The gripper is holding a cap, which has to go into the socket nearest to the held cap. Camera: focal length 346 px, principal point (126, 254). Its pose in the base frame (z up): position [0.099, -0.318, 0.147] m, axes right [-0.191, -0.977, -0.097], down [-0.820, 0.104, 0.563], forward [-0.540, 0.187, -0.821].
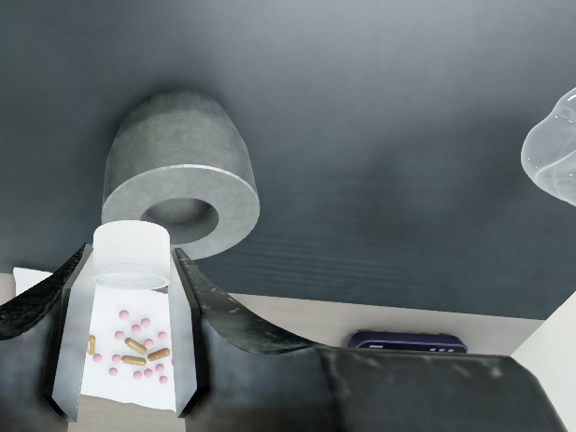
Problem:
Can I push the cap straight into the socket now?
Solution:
No. Tilt the cap's rear end 14° to the near side, pivoting on its leading end. Shift the cap 19.7 mm right and 0.5 mm to the near side. Then push it straight in.
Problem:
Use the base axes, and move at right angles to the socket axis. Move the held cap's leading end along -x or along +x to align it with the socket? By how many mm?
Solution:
2.1 mm -x
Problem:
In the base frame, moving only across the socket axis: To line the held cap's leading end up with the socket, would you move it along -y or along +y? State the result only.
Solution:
-y
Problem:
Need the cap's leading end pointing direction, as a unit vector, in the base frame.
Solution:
[0.61, -0.08, -0.79]
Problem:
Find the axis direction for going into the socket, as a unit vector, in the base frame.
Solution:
[0.41, -0.02, -0.91]
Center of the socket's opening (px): (178, 223)
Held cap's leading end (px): (131, 233)
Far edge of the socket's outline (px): (176, 244)
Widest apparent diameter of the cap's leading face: 75 px
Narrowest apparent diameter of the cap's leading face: 27 px
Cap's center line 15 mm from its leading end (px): (130, 267)
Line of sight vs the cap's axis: 69°
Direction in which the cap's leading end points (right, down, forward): [0.04, -0.95, 0.30]
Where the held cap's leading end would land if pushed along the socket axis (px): (131, 225)
